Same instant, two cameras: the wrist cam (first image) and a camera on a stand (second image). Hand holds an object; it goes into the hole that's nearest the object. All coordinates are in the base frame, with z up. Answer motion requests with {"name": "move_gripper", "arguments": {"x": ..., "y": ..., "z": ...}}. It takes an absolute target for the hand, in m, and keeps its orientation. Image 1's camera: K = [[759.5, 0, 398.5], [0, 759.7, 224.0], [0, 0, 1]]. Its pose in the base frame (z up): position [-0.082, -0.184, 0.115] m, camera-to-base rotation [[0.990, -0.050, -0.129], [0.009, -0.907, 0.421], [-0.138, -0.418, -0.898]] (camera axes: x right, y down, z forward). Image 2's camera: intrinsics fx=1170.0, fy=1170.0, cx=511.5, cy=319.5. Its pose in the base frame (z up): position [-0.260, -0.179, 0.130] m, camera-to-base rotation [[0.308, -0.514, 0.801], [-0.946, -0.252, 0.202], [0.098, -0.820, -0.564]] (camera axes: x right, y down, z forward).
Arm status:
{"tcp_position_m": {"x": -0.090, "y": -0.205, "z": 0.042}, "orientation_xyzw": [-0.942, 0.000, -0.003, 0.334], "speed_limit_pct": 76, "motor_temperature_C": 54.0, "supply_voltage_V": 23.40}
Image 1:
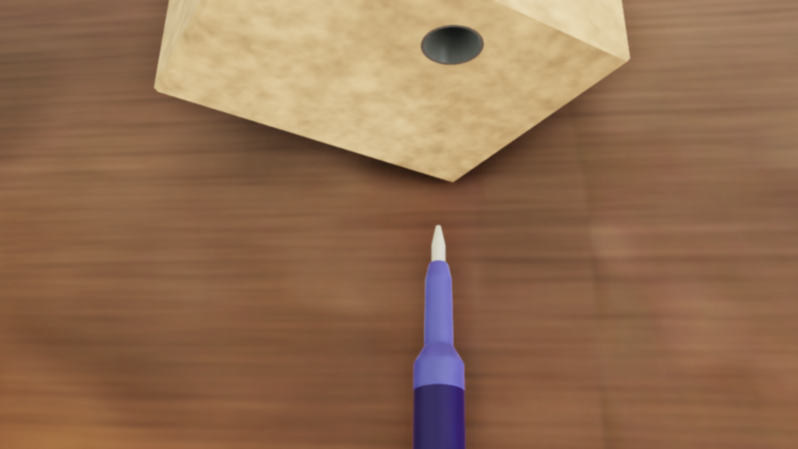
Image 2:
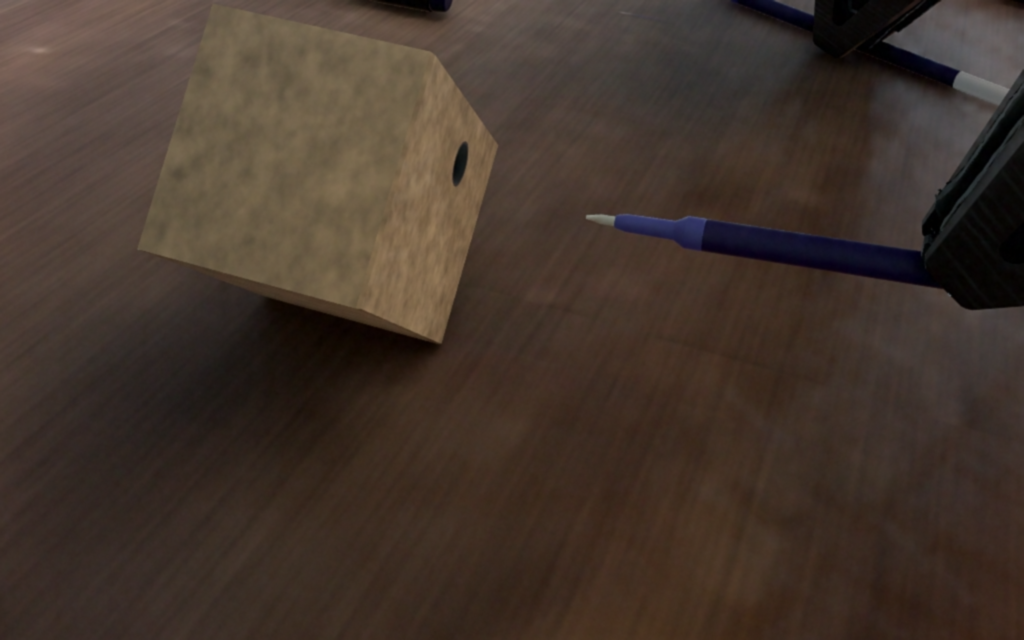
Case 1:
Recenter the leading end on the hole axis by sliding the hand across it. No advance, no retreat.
{"name": "move_gripper", "arguments": {"x": -0.088, "y": -0.205, "z": 0.045}}
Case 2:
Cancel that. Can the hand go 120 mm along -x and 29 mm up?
{"name": "move_gripper", "arguments": {"x": -0.210, "y": -0.205, "z": 0.071}}
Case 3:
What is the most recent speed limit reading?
76%
